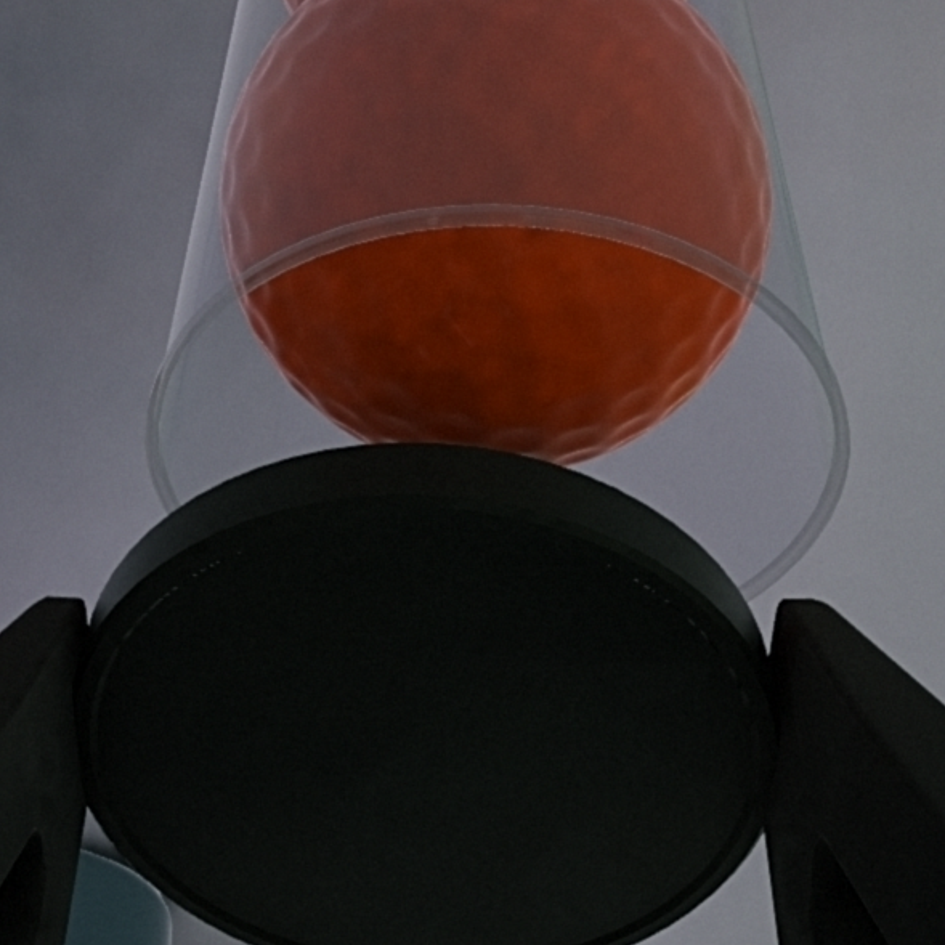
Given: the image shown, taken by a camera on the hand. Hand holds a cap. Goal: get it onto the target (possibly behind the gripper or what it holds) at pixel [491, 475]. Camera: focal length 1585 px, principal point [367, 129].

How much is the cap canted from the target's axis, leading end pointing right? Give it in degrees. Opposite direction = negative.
0.0

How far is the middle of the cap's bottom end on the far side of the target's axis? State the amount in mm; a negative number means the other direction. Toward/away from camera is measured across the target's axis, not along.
15.5

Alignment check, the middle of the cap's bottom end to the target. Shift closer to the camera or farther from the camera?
closer

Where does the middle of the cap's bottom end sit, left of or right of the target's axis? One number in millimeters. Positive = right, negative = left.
-4.4

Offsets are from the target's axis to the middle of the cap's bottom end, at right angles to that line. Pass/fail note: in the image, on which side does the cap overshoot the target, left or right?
Left

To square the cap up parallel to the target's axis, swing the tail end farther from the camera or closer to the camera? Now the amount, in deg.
farther, 9.9°

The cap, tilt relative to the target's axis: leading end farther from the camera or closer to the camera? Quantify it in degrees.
farther, 9.9°
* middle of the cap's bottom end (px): [422, 707]
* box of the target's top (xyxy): [142, 218, 849, 670]
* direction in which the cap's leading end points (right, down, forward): [0.06, -0.49, 0.87]
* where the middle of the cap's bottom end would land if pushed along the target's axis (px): [425, 610]
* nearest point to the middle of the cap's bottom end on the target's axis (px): [492, 575]
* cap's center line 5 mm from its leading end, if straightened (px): [420, 776]
